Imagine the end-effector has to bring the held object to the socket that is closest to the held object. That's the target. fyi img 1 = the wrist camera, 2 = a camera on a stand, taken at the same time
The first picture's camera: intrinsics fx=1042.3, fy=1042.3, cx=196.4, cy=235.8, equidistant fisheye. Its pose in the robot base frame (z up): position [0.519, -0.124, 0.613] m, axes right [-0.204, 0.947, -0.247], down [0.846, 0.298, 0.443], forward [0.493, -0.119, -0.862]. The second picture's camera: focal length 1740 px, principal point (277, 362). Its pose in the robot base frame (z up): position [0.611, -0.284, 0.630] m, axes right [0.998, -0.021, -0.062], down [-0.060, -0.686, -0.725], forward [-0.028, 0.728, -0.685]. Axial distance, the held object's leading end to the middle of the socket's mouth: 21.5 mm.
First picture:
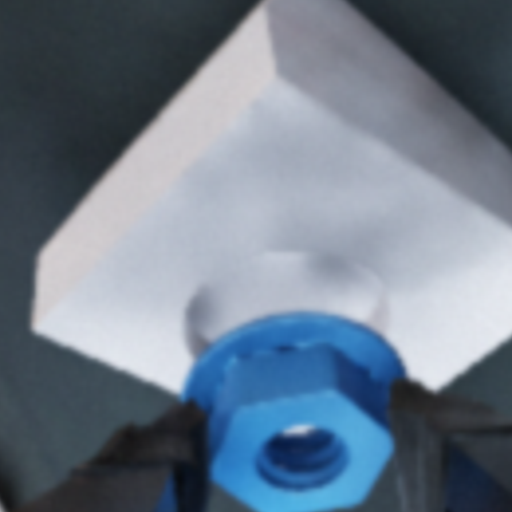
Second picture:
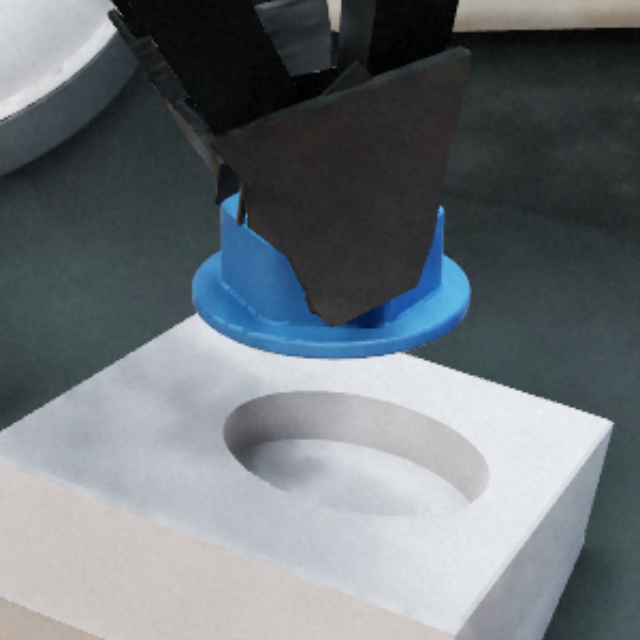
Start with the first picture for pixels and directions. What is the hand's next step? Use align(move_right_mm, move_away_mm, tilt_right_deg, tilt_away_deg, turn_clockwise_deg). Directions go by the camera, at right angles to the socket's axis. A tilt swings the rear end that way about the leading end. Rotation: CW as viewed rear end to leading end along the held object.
align(0.4, 8.0, 0, 10, 0)
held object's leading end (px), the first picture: (295, 399)
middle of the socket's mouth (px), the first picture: (287, 325)
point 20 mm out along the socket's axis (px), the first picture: (300, 421)
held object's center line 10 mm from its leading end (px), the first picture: (301, 447)
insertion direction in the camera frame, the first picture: [-0.05, -0.70, 0.72]
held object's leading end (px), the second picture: (330, 298)
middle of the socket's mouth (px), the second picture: (356, 449)
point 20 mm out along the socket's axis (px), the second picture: (385, 308)
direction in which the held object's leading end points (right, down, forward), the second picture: [0.00, 0.89, 0.46]
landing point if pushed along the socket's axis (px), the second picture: (301, 452)
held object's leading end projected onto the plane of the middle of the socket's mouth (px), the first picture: (281, 293)

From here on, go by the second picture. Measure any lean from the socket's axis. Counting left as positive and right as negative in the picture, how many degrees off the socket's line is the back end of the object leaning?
9°

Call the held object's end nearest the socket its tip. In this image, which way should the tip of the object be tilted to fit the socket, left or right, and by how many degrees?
Left, 9 degrees
